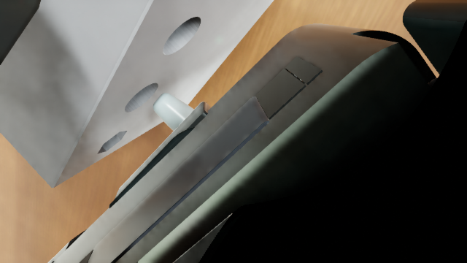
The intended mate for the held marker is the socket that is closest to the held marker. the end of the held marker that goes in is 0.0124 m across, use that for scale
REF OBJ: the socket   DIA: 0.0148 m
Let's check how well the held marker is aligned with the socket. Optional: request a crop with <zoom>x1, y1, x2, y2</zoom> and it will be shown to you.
<zoom>90, 40, 200, 150</zoom>
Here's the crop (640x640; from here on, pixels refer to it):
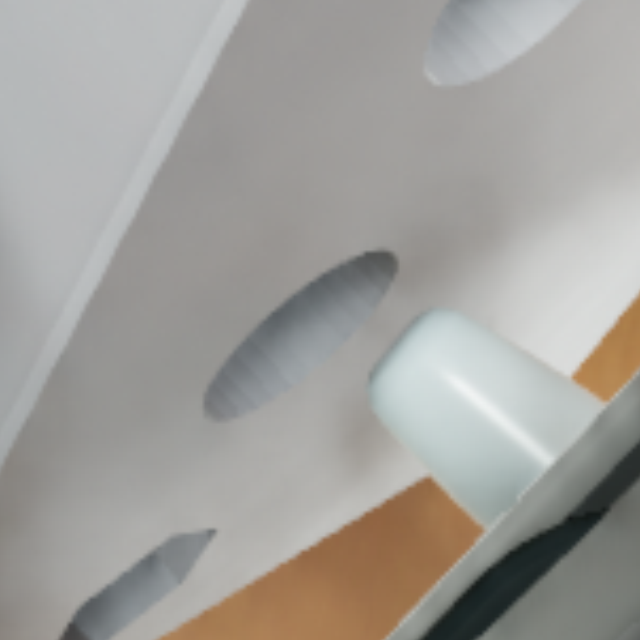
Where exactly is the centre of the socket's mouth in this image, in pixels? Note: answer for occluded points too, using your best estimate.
(302, 336)
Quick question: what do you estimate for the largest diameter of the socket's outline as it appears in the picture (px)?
250 px
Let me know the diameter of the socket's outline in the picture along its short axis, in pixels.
71 px
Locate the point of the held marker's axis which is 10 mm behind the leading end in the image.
(522, 448)
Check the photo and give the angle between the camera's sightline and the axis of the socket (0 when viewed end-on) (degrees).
74 degrees
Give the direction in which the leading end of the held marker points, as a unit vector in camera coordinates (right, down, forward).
[-0.72, -0.62, -0.32]
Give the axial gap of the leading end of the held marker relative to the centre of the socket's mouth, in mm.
4.0 mm
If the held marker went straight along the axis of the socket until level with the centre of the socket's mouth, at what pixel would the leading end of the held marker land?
(349, 294)
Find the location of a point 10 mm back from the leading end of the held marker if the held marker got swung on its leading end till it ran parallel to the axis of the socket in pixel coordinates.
(507, 465)
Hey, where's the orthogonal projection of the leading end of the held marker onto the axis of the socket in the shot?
(348, 385)
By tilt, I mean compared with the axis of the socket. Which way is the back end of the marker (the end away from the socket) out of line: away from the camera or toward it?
Away from the camera
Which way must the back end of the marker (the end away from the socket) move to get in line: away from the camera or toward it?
Toward it
